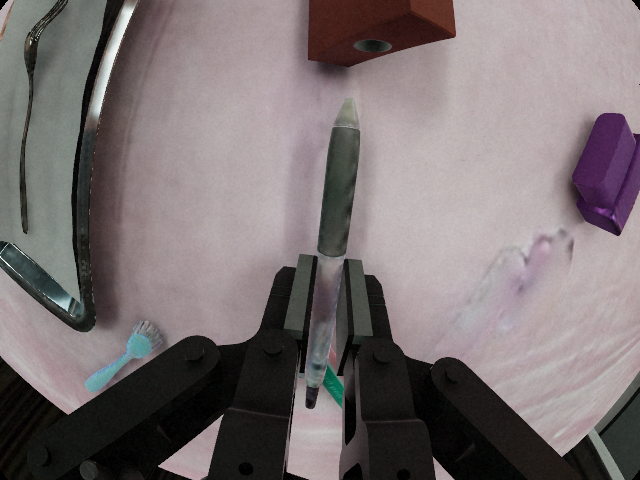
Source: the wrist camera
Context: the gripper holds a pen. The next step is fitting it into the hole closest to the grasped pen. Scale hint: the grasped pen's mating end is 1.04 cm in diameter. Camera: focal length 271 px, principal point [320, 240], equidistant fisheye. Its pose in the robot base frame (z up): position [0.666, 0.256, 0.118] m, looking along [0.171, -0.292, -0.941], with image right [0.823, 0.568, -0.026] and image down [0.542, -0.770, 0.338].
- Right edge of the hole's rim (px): [389, 47]
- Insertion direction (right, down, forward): [0.01, -0.94, -0.34]
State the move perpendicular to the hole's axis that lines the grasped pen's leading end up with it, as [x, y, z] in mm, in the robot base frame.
[6.1, 4.1, 0.4]
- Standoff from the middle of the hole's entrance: 19.1 mm
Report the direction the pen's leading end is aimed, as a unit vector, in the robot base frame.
[-0.48, 0.88, -0.01]
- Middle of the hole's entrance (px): [372, 46]
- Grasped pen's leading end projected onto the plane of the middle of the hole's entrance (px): [350, 45]
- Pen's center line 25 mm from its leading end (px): [341, 172]
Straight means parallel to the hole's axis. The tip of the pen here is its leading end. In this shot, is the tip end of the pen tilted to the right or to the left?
It's tilted to the right.
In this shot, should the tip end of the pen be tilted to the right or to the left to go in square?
It should be tilted to the left.
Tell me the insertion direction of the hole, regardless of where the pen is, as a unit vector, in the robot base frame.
[-0.56, 0.83, 0.00]
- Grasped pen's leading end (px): [349, 98]
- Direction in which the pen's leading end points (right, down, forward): [0.10, -0.94, -0.33]
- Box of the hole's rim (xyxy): [355, 40, 389, 51]
